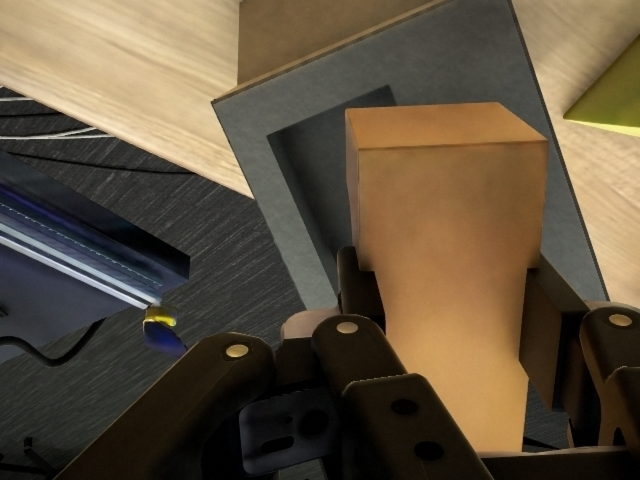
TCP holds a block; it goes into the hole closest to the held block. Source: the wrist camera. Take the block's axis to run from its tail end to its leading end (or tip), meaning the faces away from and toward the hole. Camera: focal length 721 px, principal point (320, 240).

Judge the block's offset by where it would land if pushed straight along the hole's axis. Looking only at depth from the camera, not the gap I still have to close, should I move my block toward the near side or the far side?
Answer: Toward the far side.
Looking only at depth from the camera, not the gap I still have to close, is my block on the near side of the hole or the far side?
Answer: It's on the near side.
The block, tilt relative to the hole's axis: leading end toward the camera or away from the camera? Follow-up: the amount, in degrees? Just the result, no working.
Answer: 5.2° toward
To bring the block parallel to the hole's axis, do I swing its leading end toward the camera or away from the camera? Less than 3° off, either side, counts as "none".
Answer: away
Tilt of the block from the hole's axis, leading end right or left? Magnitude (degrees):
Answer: 5.4° left
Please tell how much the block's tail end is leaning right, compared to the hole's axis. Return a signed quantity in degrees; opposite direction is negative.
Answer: +5.4
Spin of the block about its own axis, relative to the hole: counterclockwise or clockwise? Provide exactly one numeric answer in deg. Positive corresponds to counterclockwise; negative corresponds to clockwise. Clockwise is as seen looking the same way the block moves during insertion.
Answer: -21.1
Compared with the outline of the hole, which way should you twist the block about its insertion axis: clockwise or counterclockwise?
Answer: Twist it counterclockwise.
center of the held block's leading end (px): (417, 246)
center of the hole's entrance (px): (374, 227)
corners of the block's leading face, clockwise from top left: (343, 107), (497, 100), (481, 366), (349, 372)
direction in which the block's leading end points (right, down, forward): [-0.04, -0.38, 0.92]
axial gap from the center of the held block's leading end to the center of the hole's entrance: 31.8 mm
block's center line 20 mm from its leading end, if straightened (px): (422, 273)
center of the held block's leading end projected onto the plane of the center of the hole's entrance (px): (411, 213)
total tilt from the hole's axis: 7.5°
